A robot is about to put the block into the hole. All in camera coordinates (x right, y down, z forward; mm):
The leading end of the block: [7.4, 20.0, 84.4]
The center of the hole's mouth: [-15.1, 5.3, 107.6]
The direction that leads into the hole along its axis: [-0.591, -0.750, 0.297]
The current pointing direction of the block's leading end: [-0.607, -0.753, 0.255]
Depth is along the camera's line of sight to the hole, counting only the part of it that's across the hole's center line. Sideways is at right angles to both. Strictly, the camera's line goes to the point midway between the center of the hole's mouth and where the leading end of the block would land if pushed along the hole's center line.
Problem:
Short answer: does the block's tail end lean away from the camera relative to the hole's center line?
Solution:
yes
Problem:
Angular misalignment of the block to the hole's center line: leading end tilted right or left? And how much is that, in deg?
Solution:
left, 1°
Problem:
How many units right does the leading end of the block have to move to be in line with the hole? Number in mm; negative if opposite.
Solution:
-6.7
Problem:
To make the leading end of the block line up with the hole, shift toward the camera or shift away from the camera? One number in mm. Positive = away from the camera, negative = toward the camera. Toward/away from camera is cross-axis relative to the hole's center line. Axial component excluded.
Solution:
+15.4
